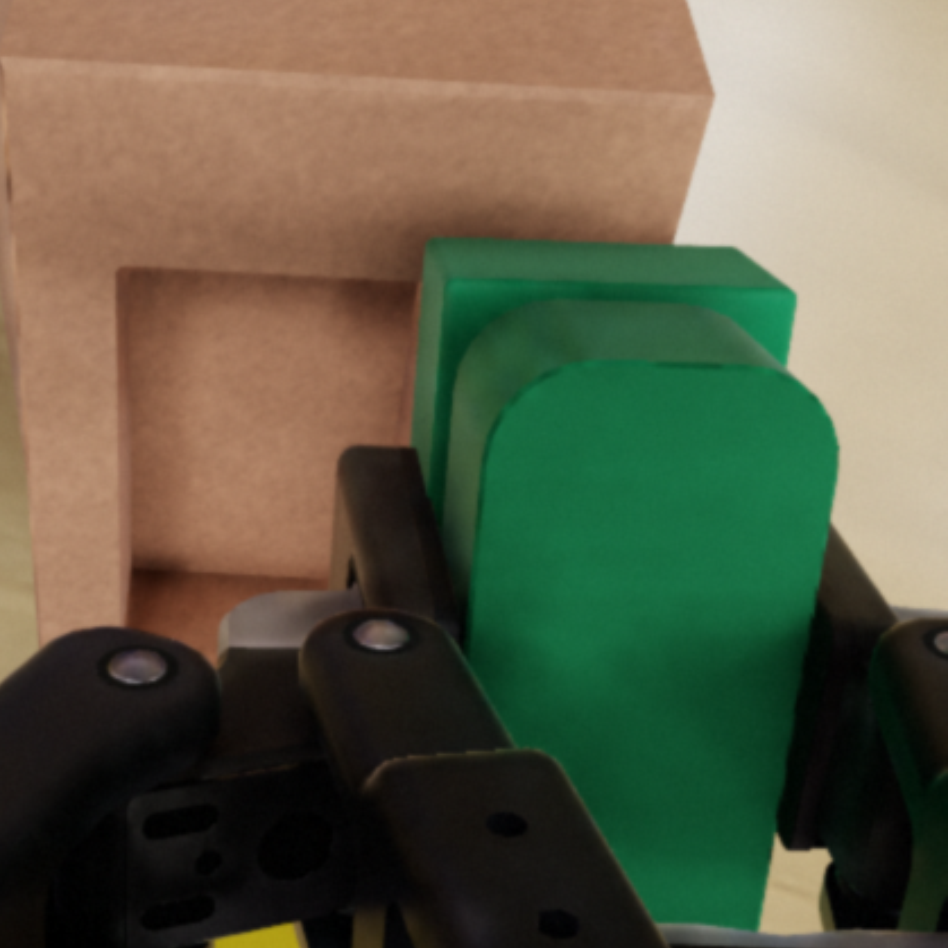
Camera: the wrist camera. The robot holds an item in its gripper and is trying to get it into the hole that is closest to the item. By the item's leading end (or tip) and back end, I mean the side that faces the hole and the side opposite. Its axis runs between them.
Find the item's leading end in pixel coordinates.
(551, 539)
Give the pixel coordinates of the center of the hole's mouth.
(261, 498)
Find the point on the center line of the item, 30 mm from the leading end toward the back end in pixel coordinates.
(607, 663)
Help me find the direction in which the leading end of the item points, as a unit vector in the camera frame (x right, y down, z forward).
[0.02, -0.36, 0.93]
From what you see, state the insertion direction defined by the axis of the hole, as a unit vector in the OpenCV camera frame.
[0.04, -0.72, 0.69]
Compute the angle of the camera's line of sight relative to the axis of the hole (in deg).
45°
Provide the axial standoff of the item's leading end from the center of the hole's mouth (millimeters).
15.5 mm
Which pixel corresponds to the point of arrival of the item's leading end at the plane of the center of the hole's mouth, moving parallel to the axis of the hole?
(538, 438)
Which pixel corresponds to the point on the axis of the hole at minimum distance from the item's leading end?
(257, 597)
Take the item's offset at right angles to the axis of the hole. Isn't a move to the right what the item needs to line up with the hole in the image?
No
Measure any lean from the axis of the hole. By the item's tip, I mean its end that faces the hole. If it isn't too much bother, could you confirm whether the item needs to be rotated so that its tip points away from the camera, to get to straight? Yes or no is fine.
No
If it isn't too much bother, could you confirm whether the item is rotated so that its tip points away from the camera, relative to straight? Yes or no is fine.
Yes
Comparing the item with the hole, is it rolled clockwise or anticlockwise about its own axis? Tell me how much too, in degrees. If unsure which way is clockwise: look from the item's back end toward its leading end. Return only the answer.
Anticlockwise, 1°
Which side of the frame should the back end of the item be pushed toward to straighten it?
Left
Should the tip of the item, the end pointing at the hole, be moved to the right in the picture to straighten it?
Yes
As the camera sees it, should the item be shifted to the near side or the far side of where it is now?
the far side
